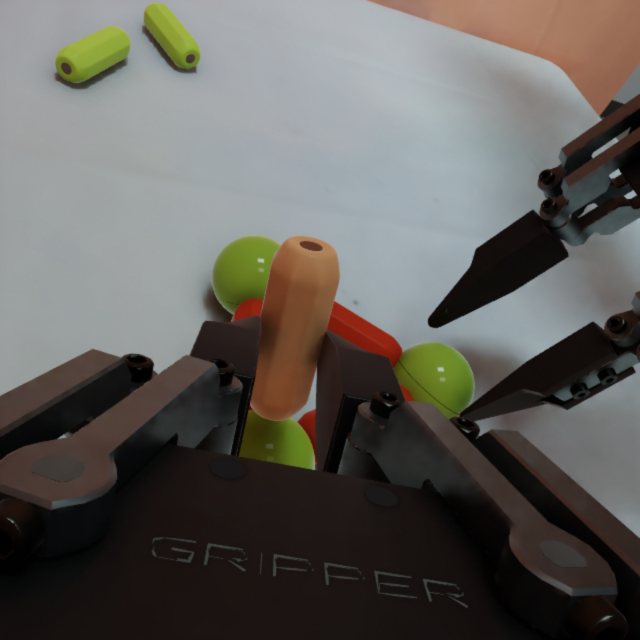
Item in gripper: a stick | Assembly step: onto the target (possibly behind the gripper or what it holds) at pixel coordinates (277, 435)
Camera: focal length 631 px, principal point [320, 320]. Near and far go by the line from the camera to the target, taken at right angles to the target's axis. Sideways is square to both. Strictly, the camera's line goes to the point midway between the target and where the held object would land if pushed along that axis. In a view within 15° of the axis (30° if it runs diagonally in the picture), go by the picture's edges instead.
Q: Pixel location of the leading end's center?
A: [273, 408]
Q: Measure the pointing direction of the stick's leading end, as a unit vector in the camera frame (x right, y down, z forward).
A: [-0.22, 0.87, 0.44]
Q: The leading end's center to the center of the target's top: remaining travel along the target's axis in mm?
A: 14 mm
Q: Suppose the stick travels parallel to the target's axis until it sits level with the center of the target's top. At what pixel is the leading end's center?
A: [259, 432]
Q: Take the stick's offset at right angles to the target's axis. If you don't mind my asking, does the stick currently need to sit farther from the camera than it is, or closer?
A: farther
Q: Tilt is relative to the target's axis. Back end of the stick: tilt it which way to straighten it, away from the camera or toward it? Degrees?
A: Toward the camera, 16°
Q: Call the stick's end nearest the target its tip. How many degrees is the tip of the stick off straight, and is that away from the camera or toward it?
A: 16°, toward the camera
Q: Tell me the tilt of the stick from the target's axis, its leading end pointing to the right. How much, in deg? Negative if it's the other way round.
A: 13
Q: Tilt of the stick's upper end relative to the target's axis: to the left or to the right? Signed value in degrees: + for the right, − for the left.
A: -13
